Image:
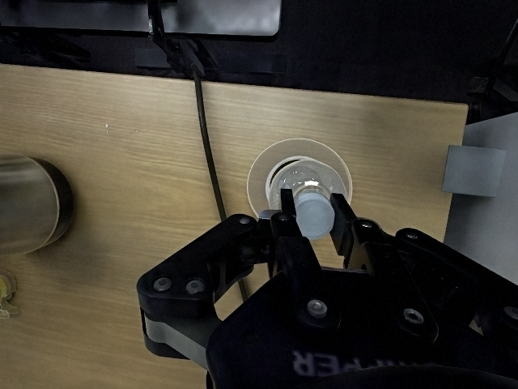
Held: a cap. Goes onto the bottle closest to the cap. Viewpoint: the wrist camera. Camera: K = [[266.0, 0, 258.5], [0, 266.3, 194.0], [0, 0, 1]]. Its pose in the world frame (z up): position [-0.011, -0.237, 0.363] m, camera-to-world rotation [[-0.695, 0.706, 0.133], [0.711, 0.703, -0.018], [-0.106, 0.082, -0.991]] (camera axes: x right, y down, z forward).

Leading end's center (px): (309, 212)
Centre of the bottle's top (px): (312, 205)
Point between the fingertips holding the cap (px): (308, 204)
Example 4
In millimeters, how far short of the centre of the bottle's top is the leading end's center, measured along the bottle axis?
Unclear from nearly end-on: roughly 0 to 14 mm. A side view would help.
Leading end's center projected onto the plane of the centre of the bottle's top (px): (308, 211)
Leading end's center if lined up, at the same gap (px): (313, 206)
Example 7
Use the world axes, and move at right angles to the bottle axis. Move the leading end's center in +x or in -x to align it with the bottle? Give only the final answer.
-x
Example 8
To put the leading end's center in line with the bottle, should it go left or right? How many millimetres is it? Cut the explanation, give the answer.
2.2 mm right
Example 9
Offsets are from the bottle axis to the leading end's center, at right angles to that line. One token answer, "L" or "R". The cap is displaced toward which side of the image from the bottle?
L
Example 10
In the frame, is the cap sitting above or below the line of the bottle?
Below
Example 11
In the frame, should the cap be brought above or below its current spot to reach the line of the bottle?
Above
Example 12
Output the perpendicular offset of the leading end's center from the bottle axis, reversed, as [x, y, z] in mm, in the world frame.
[-4.4, -1.2, 0.0]
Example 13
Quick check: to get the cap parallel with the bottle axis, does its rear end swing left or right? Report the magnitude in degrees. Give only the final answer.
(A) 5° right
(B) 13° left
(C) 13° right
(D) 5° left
D
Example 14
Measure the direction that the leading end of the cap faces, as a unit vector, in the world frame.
[-0.07, -0.18, -0.98]
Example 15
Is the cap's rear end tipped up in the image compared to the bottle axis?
No
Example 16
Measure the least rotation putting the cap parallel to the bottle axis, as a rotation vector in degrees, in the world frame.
[10, -4, 0]
